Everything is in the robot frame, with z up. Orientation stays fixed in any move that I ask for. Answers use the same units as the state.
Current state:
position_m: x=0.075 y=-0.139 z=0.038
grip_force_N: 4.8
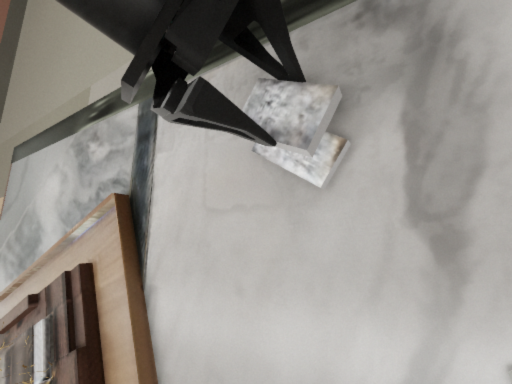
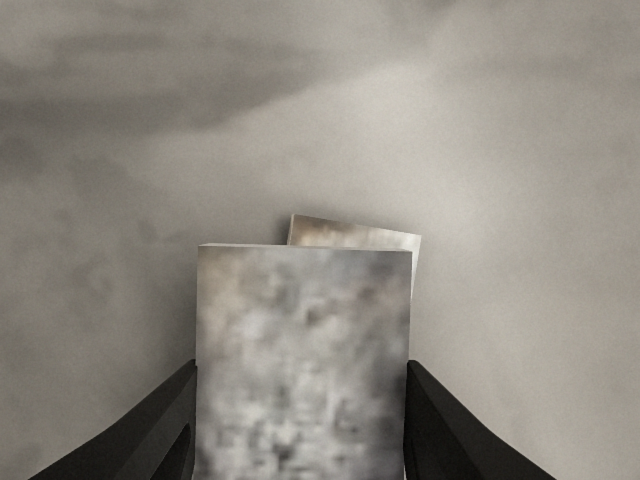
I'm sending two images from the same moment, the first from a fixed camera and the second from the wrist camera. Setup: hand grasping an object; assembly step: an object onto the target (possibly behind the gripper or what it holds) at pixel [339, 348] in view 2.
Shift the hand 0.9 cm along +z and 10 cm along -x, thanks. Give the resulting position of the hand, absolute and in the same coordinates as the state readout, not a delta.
x=-0.025 y=-0.139 z=0.047
